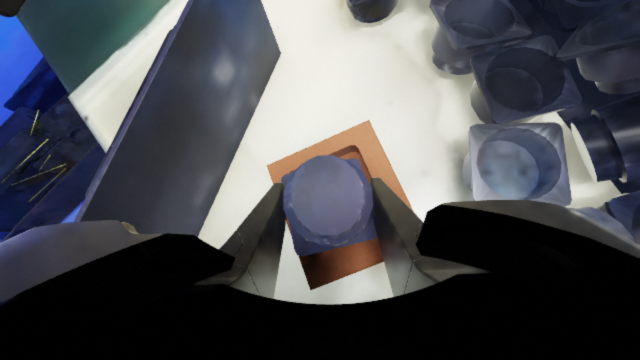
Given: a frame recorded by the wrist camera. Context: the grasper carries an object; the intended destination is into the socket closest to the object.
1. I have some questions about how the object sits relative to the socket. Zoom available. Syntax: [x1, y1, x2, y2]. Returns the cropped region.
[230, 130, 440, 340]
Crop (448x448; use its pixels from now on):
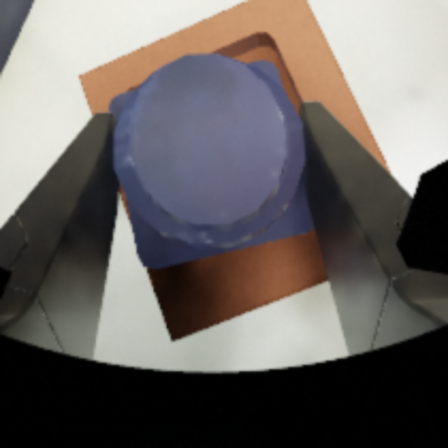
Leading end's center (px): (210, 161)

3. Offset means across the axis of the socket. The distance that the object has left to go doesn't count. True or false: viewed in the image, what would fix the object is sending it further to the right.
True

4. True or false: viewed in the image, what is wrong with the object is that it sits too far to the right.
False

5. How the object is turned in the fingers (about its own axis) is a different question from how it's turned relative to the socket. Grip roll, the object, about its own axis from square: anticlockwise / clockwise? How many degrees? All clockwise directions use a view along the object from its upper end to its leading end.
Anticlockwise, 11°

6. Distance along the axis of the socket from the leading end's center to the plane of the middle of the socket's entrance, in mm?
Hard to tell from nearly end-on: about 0 to 10 mm. A look from the side would settle it.
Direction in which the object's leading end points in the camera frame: [0.06, 0.26, 0.96]
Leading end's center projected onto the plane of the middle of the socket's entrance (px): (214, 164)
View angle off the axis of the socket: 12°
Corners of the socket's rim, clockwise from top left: (117, 93), (268, 27), (340, 183), (175, 251)
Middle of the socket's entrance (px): (223, 136)
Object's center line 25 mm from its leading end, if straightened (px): (191, 147)
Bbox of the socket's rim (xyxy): [117, 27, 340, 251]
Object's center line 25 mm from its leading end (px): (207, 140)

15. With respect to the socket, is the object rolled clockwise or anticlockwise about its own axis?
Clockwise

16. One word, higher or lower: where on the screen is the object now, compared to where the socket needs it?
lower

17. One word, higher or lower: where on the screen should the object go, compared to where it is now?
higher

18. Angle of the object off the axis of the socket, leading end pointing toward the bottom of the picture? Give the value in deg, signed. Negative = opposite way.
3

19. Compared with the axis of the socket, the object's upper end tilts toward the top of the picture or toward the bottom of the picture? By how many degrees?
Up, 3°
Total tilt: 8°
